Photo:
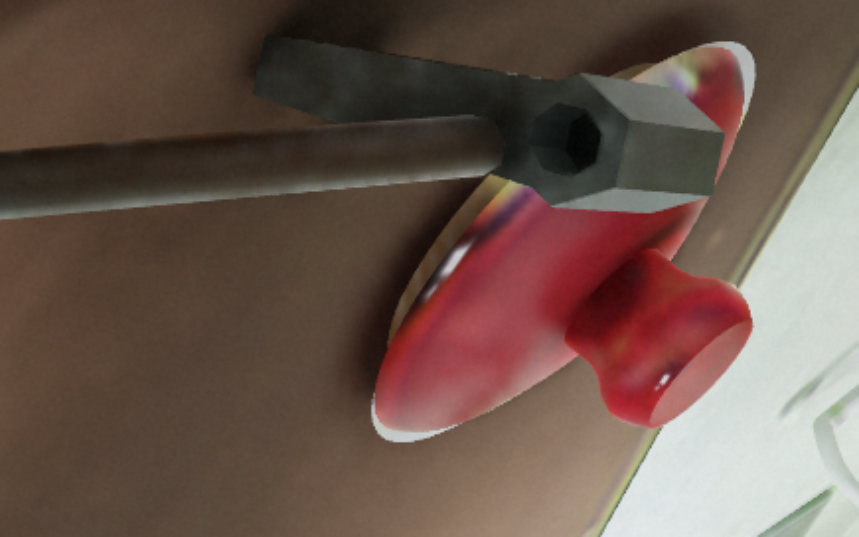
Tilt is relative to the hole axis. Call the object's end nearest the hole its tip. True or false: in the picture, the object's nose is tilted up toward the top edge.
True
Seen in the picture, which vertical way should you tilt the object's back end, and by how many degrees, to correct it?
Up, 4°
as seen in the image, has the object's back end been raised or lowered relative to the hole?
it's been lowered.
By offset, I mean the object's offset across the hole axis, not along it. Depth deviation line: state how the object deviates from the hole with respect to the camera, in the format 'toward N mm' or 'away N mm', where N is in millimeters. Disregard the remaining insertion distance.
away 8.3 mm
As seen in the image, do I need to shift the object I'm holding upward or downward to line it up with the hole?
upward
